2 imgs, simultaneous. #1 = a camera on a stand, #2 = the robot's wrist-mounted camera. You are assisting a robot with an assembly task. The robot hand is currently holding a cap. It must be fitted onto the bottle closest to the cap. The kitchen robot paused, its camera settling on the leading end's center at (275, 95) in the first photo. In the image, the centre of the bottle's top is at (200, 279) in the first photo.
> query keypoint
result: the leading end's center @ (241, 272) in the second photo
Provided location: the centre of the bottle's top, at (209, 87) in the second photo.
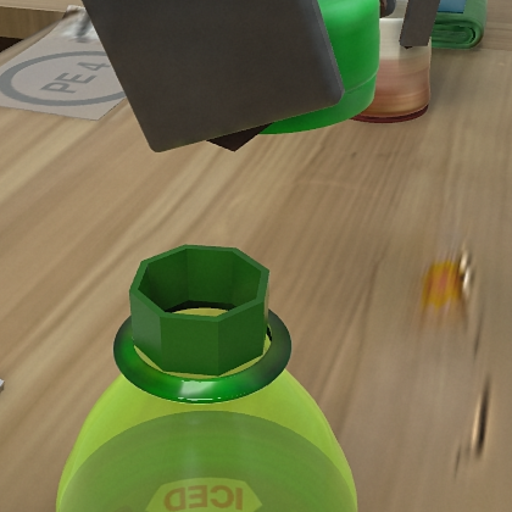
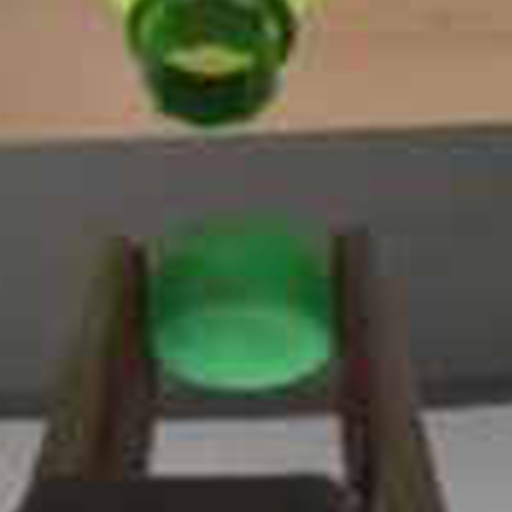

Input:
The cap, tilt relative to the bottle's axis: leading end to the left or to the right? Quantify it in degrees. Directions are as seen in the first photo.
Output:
right, 3 degrees
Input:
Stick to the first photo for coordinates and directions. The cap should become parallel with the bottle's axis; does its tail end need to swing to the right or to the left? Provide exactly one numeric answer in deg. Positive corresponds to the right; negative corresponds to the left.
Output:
+3
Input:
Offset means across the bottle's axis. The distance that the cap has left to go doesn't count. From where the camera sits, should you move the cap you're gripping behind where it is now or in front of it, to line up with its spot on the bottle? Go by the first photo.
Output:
In front
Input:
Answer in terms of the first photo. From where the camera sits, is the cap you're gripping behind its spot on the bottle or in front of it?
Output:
Behind
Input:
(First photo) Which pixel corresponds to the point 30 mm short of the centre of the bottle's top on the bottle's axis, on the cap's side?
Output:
(196, 112)
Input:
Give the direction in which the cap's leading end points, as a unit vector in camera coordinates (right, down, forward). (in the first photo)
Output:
[0.08, 0.82, 0.57]
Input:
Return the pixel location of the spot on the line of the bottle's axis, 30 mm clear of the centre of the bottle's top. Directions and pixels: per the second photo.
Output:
(207, 227)
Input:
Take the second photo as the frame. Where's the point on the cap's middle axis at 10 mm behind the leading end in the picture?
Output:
(241, 322)
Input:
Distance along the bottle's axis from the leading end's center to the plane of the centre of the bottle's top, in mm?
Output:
32.1 mm
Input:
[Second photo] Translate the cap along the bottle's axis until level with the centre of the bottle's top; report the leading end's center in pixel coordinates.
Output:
(239, 124)
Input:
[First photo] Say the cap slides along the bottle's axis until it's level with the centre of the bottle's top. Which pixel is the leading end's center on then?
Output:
(269, 276)
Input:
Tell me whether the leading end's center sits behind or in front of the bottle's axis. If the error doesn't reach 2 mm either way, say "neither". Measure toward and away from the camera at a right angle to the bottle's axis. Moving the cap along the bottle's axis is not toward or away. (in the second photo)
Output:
behind
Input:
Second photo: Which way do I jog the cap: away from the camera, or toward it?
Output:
toward
